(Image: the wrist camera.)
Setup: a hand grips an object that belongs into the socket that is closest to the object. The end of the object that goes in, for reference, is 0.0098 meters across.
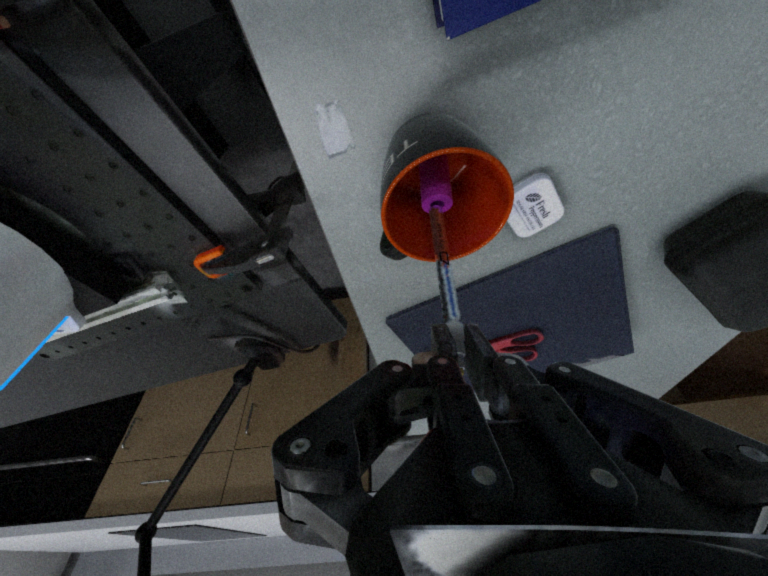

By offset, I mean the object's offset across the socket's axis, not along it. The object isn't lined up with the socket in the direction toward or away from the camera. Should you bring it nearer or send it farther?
Farther

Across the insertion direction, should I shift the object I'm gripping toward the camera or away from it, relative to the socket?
I should shift it away from the camera.

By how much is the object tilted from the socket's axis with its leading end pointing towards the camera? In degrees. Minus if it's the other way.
-14

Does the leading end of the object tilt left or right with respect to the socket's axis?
Left

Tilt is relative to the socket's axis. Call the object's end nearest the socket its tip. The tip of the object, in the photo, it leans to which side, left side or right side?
left
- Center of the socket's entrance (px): [437, 205]
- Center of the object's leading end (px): [435, 209]
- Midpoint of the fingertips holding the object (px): [454, 341]
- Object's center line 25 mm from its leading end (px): [439, 233]
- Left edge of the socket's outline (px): [430, 206]
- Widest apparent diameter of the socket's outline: 14 px
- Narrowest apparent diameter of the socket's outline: 8 px
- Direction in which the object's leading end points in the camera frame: [0.00, -0.81, 0.59]
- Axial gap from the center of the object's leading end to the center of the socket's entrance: 6 mm
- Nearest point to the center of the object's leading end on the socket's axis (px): [437, 211]
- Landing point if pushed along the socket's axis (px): [434, 203]
